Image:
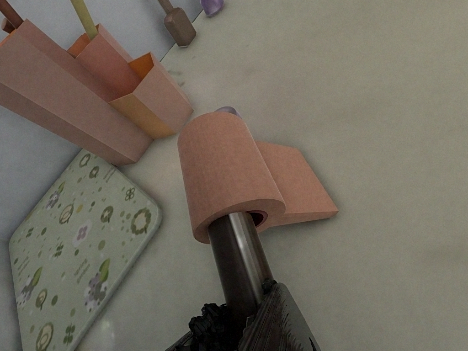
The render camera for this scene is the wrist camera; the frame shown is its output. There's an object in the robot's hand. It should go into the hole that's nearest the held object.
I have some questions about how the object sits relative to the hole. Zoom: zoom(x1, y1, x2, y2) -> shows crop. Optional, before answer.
zoom(130, 180, 280, 330)
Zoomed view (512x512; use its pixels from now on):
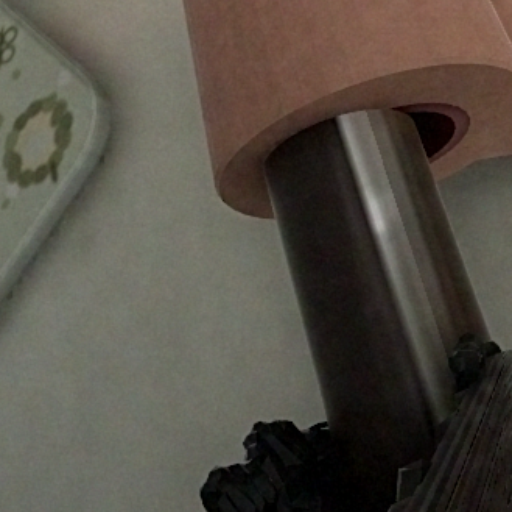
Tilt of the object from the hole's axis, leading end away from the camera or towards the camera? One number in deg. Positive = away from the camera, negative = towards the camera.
0
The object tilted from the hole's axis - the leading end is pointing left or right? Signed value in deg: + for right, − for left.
-1
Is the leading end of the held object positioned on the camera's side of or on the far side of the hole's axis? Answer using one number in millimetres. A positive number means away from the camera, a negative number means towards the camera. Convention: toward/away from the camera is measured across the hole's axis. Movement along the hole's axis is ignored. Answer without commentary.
-5.1
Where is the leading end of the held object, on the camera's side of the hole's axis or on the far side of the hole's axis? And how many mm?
camera's side, 5.1 mm
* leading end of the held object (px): (340, 150)
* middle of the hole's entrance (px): (380, 152)
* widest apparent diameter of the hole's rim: 160 px
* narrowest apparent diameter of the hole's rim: 58 px
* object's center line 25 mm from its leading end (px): (418, 402)
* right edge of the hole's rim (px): (455, 127)
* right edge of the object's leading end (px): (415, 124)
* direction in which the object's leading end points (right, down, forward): [-0.29, -0.77, 0.57]
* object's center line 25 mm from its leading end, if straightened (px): (414, 403)
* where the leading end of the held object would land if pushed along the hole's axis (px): (339, 148)
